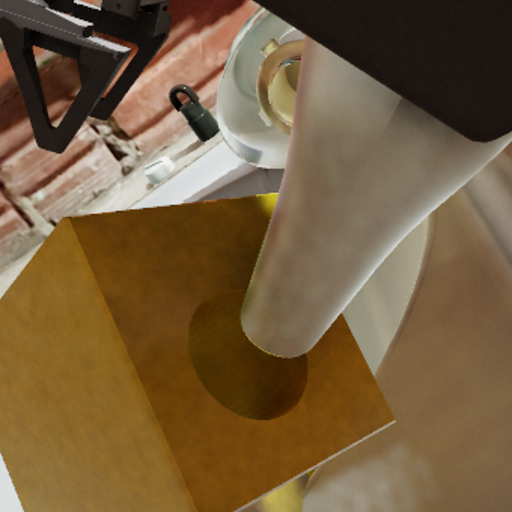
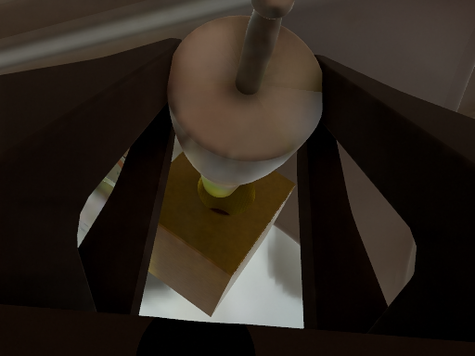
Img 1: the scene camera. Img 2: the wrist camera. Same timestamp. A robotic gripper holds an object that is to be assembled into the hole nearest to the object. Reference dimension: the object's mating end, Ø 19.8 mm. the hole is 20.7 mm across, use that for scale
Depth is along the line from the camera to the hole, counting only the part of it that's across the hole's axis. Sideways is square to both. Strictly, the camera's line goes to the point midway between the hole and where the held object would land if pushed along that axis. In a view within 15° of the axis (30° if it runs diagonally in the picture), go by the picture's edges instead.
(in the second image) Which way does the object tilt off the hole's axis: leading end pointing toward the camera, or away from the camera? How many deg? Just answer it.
away, 19°

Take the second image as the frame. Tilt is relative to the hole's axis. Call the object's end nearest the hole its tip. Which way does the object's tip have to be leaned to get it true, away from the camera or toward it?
Toward

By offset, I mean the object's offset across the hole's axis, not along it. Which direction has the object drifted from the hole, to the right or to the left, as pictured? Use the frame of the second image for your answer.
It has drifted to the left.

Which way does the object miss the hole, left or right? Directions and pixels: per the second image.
left

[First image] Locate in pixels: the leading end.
[278, 325]

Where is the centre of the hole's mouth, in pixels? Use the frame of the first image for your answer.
[251, 351]

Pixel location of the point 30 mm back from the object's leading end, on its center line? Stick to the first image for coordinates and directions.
[363, 169]

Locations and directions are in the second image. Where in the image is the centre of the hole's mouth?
[226, 189]

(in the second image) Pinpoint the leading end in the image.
[219, 181]

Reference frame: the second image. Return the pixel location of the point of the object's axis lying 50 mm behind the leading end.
[236, 124]

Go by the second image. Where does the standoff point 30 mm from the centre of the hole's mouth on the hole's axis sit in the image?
[244, 136]

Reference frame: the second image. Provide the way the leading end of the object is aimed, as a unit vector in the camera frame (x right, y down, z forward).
[-0.11, 0.26, 0.96]

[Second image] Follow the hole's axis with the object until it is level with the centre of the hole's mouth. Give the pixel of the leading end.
[217, 188]

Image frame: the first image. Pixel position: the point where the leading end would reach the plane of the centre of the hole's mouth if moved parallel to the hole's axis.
[260, 338]
